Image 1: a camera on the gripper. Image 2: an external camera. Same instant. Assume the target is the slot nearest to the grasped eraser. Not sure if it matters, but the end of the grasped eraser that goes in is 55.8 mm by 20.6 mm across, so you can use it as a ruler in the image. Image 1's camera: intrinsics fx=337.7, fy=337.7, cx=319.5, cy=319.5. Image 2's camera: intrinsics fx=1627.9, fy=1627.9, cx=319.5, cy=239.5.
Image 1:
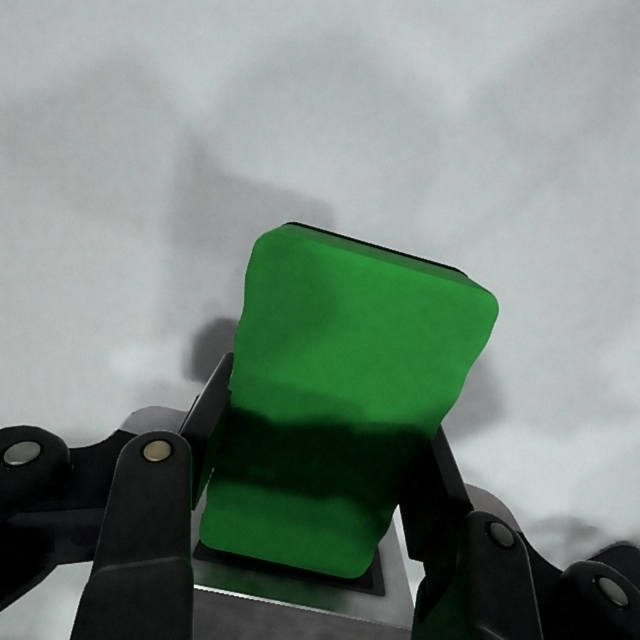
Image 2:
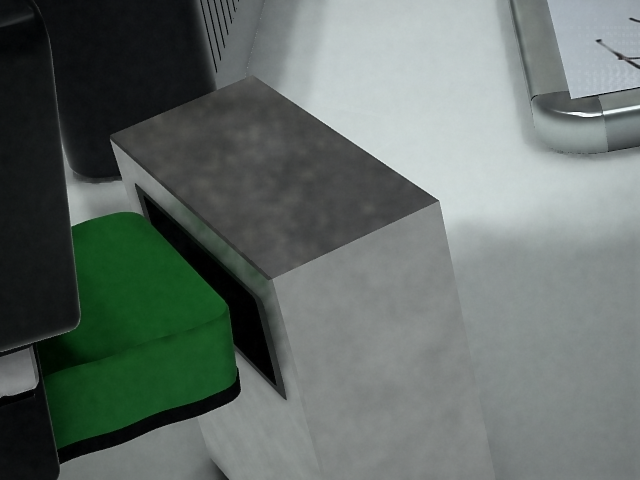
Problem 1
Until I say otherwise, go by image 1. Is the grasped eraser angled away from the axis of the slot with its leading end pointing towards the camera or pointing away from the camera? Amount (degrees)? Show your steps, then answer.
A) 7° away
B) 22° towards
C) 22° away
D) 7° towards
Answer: If it were straight, the grasped eraser would be seen about 42° from end-on
It's seen about 35° from end-on
Its tail end leans 42 - 35 = 7° towards the camera, so its leading end points away from the camera
So: A

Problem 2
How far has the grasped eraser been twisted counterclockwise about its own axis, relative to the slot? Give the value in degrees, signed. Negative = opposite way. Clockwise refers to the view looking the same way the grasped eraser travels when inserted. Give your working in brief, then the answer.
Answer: Across its leading end, its midline runs from [213, 519] to [351, 550]
Matched to the slot, that would run from [213, 519] to [351, 550]
So it's rolled about 0°
So: 0

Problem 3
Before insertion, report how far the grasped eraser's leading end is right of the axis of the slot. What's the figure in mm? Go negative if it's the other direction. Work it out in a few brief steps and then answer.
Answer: Leading end at [283, 535], slot at [293, 542]
Gap along the axis ≈ 5.2 mm
Pushed straight in, it lands at [280, 546]
Its miss has a component of 11.9 px left
Scale that way ≈ 2.81 px/mm
Offset = 11.9 / 2.81 = 4.2 mm
So: -4.2

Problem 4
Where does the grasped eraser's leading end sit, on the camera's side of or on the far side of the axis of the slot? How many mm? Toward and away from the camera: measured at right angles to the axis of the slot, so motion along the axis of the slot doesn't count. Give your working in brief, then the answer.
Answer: Image 1: leading end at [283, 535], slot at [293, 542]
Image 2: leading end at [191, 297], slot at [207, 287]
Let g be the gap along the axis, d the offset away from image 1's camera, and s the offset to the right in image 1
s ≈ -4.2 mm
In image 1 it looks 1.0 mm out along the axis: 0.66 g + 0.75 d + 0.02 s = 1.0
In image 2 it looks 3.8 mm out along the axis: 0.97 g + 0.16 d + 0.18 s = 3.8
Solving: g = 5.2 mm, d = -3.1 mm
So: 3.1 mm to the camera's side

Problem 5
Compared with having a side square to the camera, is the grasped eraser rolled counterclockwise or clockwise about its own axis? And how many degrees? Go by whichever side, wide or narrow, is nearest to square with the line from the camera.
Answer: 11° counterclockwise
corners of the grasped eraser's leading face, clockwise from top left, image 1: [223, 493], [350, 523], [353, 582], [203, 548]
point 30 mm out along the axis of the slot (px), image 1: [314, 476]
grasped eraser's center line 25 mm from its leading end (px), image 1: [301, 485]
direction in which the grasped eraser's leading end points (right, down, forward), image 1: [-0.27, 0.89, 0.38]
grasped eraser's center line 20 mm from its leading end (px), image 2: [99, 327]
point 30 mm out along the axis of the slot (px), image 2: [76, 347]
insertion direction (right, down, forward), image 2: [0.86, -0.40, 0.31]
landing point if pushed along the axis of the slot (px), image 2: [214, 286]

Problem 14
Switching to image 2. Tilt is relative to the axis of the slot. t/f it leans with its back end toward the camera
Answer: true
